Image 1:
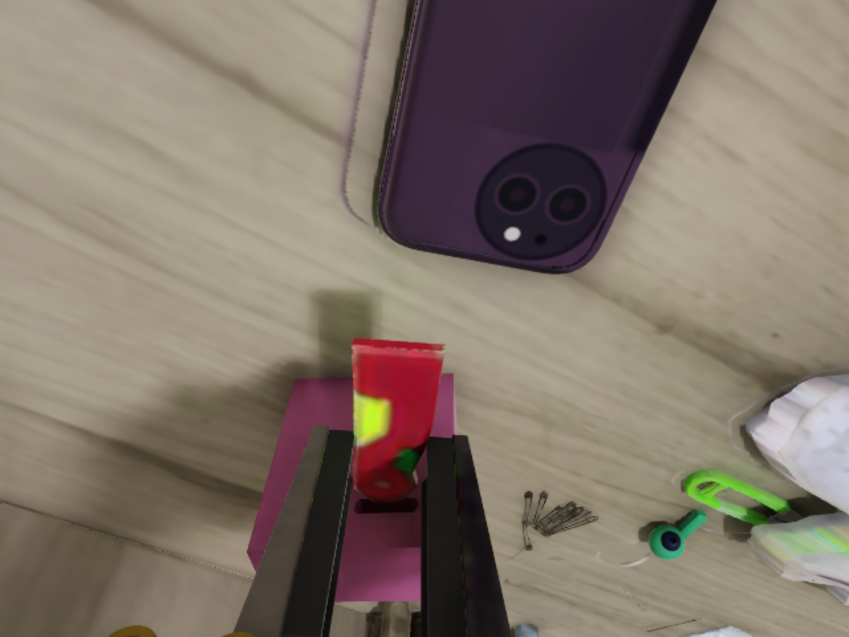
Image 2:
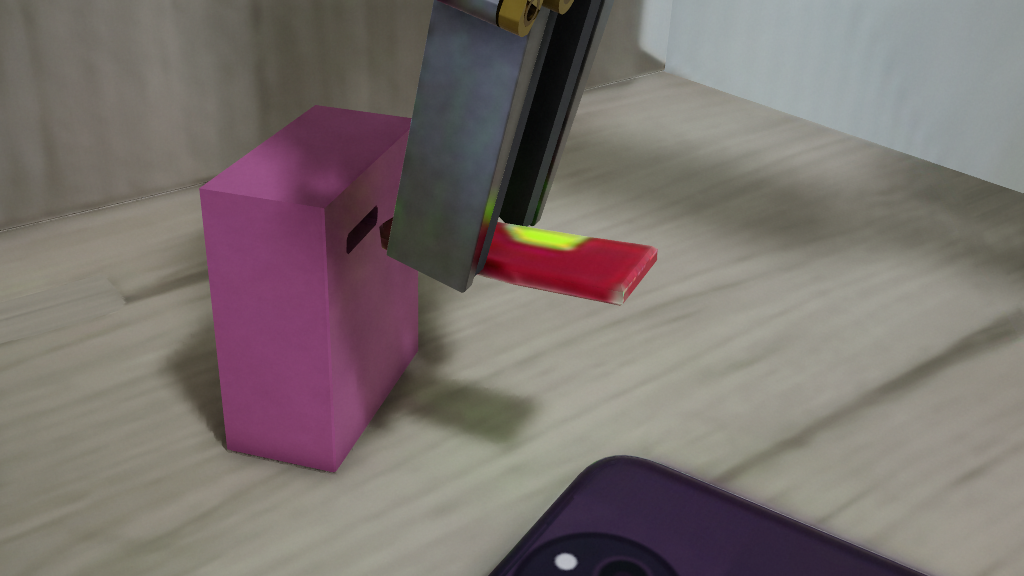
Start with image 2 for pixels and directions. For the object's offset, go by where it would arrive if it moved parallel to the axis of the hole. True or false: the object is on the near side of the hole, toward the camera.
True
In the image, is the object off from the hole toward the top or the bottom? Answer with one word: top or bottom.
top
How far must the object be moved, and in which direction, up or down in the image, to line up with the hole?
1 mm down
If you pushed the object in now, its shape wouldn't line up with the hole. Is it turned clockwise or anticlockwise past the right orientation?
It's turned anticlockwise past it.
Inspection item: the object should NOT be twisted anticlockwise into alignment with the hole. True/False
True
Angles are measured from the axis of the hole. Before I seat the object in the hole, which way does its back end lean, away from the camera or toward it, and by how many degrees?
Toward the camera, by 10.6 degrees.
